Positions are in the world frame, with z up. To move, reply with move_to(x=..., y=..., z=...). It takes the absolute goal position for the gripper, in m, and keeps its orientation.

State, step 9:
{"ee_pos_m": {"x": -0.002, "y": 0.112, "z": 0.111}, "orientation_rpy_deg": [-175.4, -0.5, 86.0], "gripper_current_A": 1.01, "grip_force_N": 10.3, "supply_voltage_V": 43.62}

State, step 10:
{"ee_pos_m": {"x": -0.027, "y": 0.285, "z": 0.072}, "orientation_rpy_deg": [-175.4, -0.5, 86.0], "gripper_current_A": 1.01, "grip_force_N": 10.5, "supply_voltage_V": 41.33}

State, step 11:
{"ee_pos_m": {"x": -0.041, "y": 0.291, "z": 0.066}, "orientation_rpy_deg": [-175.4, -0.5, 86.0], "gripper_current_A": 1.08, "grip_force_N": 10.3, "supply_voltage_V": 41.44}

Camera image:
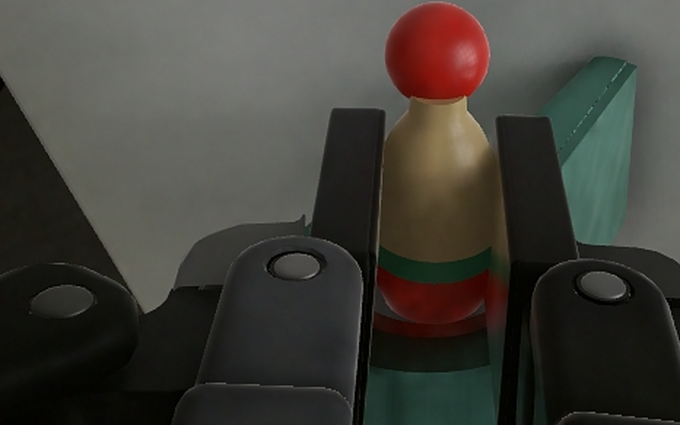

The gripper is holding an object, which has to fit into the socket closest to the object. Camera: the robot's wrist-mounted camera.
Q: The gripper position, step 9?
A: {"x": -0.002, "y": 0.112, "z": 0.111}
